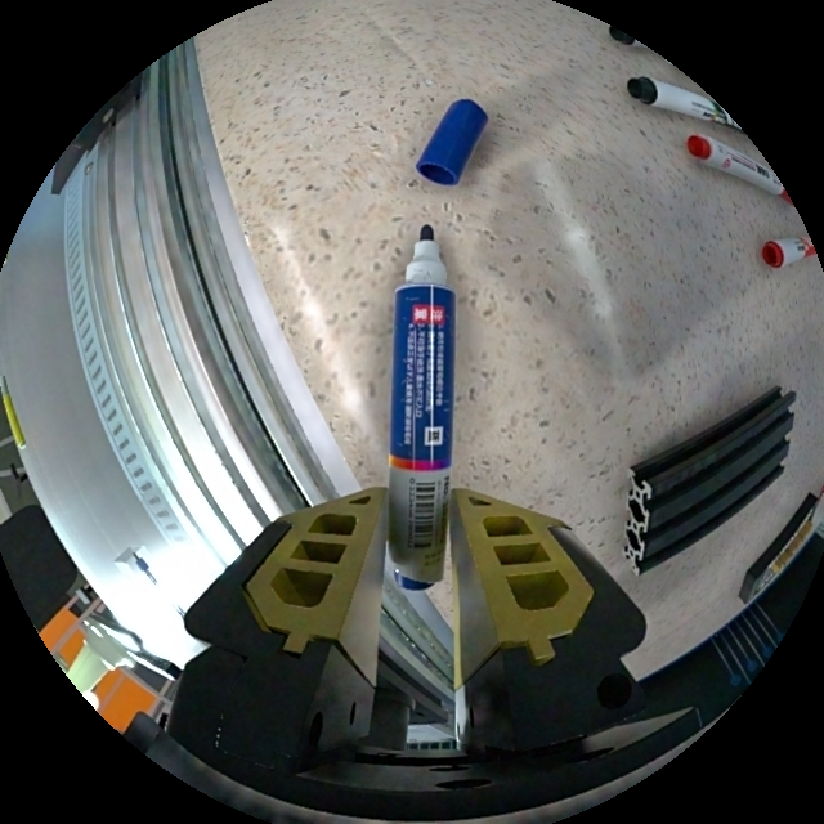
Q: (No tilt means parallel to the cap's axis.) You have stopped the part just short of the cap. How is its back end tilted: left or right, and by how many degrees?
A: Right, 18.7°

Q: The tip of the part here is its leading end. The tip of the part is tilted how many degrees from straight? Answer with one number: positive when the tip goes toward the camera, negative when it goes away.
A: -14.9°

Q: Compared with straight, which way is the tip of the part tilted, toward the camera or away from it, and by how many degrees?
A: Away from the camera, 14.9°

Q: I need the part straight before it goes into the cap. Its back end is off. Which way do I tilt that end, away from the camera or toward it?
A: Away from the camera.

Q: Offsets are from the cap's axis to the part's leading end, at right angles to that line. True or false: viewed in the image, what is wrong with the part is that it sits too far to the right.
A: True

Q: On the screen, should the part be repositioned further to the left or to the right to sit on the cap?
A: It should be repositioned further to the left.

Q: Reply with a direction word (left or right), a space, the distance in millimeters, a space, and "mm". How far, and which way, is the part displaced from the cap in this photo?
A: right 4.2 mm
